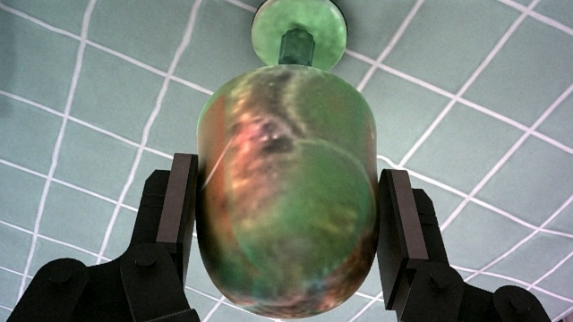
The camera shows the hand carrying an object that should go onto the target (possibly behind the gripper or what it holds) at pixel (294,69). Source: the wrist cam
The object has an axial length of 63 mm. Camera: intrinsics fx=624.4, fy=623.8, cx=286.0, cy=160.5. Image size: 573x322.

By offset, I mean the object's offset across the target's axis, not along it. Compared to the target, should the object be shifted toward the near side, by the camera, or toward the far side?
Toward the near side, 3.4 mm.

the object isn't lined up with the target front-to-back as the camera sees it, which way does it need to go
forward, toward the camera

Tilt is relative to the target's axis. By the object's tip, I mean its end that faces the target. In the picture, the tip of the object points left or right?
left
